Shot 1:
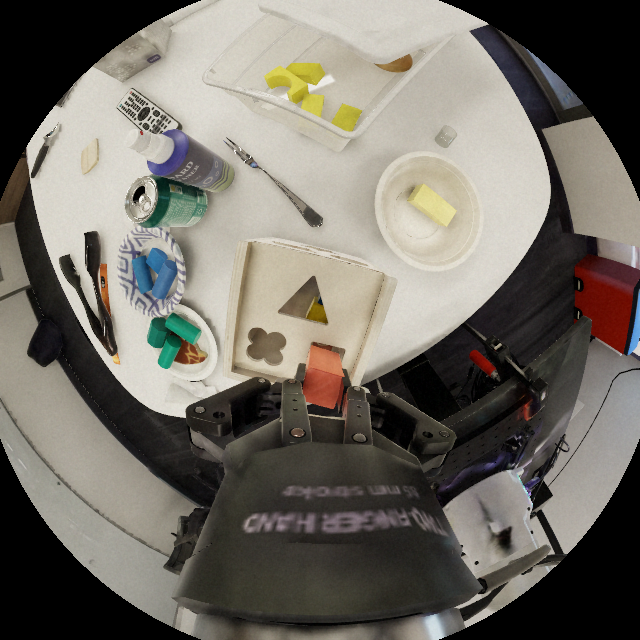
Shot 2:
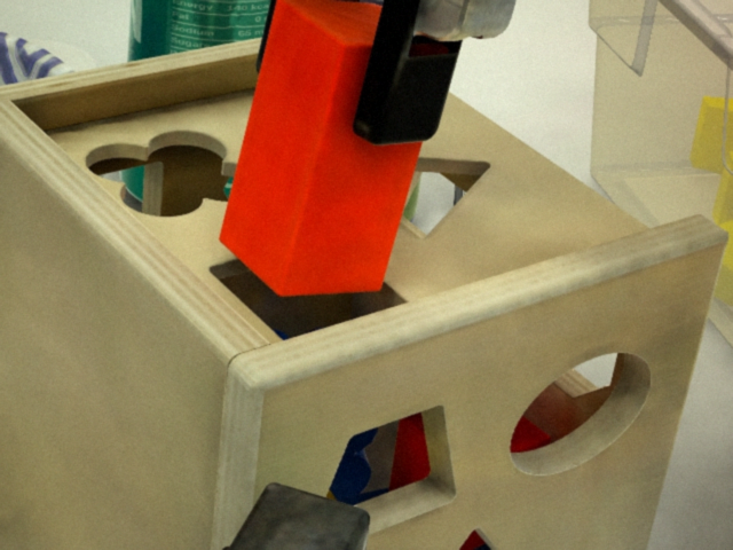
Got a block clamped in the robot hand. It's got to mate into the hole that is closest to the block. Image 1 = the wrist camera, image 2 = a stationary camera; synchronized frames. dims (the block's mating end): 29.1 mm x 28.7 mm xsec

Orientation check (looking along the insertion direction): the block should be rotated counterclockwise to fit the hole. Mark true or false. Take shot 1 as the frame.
True
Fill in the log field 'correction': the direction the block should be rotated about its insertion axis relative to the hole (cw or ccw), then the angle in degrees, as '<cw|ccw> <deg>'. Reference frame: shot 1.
ccw 3
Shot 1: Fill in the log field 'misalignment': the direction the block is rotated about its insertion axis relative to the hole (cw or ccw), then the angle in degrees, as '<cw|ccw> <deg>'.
cw 3
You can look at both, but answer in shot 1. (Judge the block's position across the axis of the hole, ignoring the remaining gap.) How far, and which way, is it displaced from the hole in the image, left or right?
4 mm left
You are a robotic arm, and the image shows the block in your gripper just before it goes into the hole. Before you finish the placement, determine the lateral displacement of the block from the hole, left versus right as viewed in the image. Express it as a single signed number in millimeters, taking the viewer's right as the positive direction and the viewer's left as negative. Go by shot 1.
-4 mm
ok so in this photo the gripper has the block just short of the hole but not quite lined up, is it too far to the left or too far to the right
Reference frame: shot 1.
too far to the left
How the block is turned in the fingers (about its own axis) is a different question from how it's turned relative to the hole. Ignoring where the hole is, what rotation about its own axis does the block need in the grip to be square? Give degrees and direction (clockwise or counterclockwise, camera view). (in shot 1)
10° counterclockwise
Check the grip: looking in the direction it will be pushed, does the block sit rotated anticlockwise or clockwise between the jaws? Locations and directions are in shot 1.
It sits rotated clockwise between the jaws.
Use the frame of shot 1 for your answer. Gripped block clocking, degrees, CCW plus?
-10°
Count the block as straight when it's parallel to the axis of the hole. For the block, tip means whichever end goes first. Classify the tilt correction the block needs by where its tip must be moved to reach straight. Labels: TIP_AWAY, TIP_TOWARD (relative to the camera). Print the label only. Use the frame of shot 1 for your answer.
TIP_TOWARD
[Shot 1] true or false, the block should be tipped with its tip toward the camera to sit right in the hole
true
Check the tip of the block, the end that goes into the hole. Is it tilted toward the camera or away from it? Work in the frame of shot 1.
Away from it
